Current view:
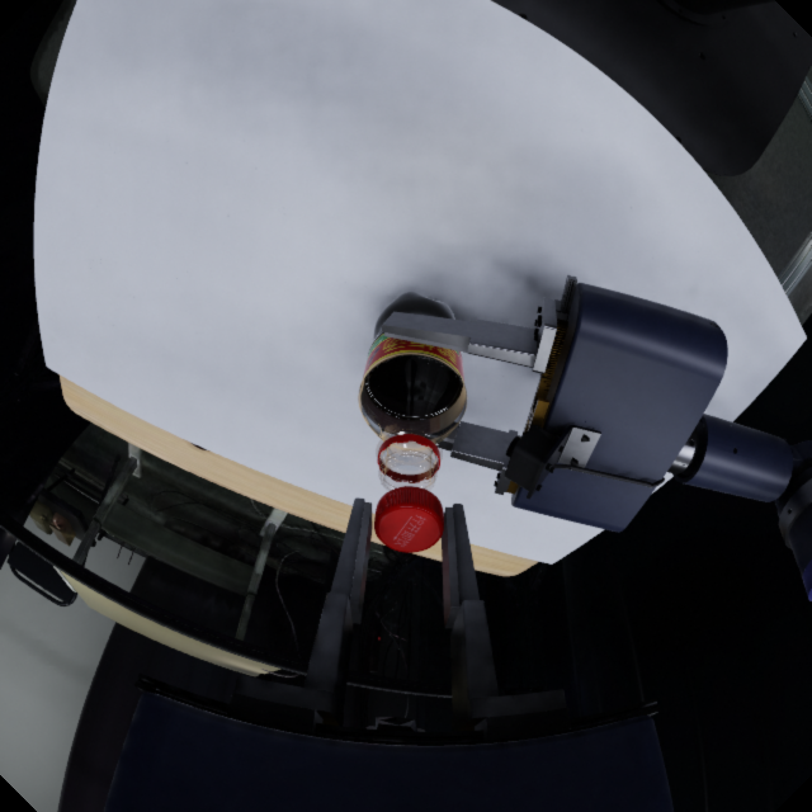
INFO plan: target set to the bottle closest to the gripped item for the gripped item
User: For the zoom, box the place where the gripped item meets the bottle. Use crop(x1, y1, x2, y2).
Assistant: crop(340, 440, 480, 580)
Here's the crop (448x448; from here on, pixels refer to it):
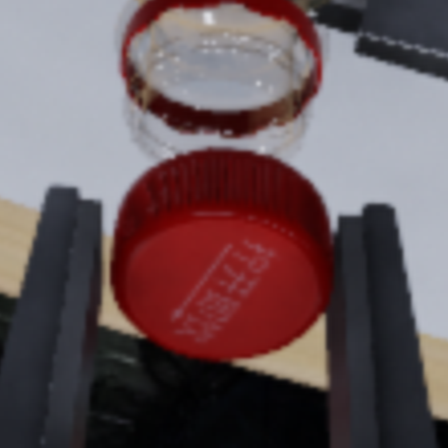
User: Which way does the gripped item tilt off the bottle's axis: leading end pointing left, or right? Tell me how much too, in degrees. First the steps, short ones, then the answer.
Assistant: Leading end at (223,230)
10 mm back along its center line: (221,278)
If it were straight, that would be at (220,291)
The difference has a component of 0.8 px right
At about 7.55 px/mm, that's 0.8 / 7.55 = 0.1 mm
Its back end leans asin(0.1 / 10) = 1° that way, so its leading end points left
=> left, 1°
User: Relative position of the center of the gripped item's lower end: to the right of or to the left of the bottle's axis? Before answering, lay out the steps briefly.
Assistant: Leading end at (223,230), bottle at (216,131)
Gap along the axis ≈ 13.1 mm
Pushed straight on, it lands at (227,157)
Its miss has a component of 11.9 px right
Scale that way ≈ 6.96 px/mm
Offset = 11.9 / 6.96 = 1.7 mm
=> right
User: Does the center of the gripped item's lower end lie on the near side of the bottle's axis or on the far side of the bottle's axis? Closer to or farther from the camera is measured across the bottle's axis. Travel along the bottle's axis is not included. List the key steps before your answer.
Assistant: Leading end at (223,230), bottle at (216,131)
Gap along the axis ≈ 13.1 mm
Pushed straight on, it lands at (227,157)
Its miss has a component of 24.5 px to the far side
Scale that way ≈ 4.32 px/mm
Offset = 24.5 / 4.32 = 5.7 mm
=> far side
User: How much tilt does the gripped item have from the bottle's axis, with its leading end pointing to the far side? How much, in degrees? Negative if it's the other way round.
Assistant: 15
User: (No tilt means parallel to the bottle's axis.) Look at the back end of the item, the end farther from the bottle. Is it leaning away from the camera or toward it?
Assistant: Toward it
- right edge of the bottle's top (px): (305,136)
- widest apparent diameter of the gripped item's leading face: 215 px
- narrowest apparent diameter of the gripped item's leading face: 161 px
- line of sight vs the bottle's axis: 51°
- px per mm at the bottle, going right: 7.0
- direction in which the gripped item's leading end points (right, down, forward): [0.03, -0.42, 0.91]
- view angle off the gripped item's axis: 41°
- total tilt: 15°
